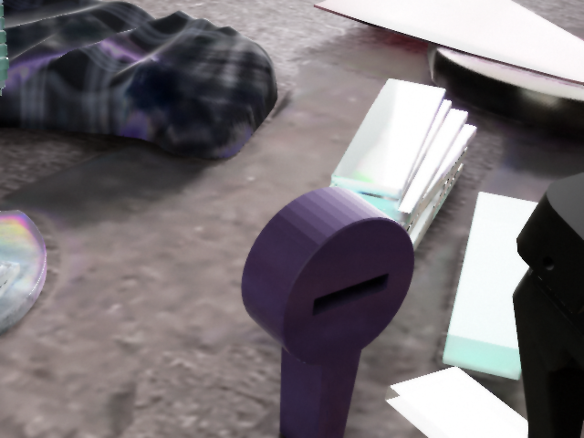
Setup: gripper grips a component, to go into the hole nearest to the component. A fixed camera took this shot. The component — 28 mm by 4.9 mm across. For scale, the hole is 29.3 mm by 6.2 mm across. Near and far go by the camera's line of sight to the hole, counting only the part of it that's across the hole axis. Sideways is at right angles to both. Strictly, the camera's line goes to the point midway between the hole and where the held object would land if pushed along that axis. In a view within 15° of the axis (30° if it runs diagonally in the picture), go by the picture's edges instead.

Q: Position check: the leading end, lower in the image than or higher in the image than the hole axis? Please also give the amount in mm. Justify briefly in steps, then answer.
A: Leading end at [420, 382], hole at [351, 294]
Gap along the axis ≈ 34.3 mm
Pushed straight in, it lands at [346, 320]
Its miss has a component of 23.5 px toward the bottom of the picture
Scale that way ≈ 3.25 px/mm
Offset = 23.5 / 3.25 = 7.2 mm
Answer: Lower, 7.2 mm

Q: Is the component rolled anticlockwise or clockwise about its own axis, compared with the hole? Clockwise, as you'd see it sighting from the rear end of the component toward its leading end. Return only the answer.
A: Clockwise

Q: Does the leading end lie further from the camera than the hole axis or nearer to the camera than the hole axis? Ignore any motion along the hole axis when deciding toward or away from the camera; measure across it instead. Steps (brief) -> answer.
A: Leading end at [420, 382], hole at [351, 294]
Gap along the axis ≈ 34.3 mm
Pushed straight in, it lands at [346, 320]
Its miss has a component of 13.0 px further from the camera
Scale that way ≈ 1.96 px/mm
Offset = 13.0 / 1.96 = 6.6 mm
Answer: Further

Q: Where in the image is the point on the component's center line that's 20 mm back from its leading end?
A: [469, 421]

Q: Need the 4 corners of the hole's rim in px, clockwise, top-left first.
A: [314, 299], [388, 272], [386, 289], [312, 316]

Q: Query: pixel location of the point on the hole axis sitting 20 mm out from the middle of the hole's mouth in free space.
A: [394, 328]

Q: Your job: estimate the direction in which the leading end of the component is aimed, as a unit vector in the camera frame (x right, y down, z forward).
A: [-0.59, -0.44, 0.67]

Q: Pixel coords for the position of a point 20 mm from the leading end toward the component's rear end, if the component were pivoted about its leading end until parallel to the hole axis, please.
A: [469, 422]
